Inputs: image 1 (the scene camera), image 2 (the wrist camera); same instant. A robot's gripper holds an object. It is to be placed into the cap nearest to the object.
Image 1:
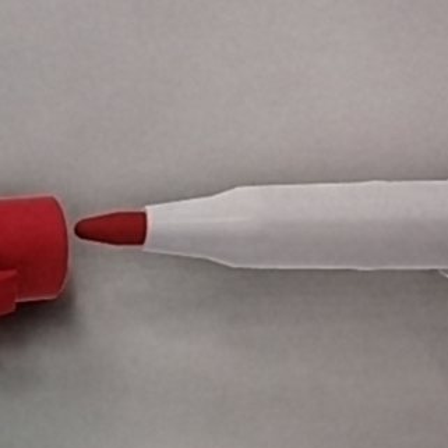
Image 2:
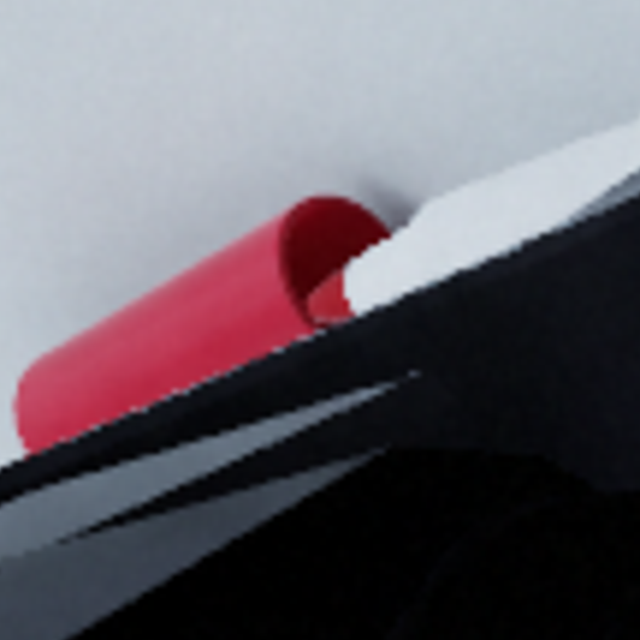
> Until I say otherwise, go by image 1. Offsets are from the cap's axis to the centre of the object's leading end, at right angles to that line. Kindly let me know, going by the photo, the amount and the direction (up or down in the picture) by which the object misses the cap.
Up, 1.6 mm
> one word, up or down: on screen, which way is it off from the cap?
up
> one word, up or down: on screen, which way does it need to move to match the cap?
down
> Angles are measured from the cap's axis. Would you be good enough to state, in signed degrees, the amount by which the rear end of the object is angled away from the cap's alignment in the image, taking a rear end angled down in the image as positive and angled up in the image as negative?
+4°
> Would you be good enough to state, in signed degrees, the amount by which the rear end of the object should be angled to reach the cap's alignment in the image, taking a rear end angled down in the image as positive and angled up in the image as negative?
-4°
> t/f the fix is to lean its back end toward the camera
false
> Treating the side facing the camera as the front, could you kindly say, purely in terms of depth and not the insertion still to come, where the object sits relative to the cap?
In front of it
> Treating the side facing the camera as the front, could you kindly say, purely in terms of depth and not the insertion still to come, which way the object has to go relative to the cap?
Toward the back
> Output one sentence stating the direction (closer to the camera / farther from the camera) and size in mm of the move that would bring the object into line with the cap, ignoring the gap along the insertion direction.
Move it 4.4 mm farther from the camera.
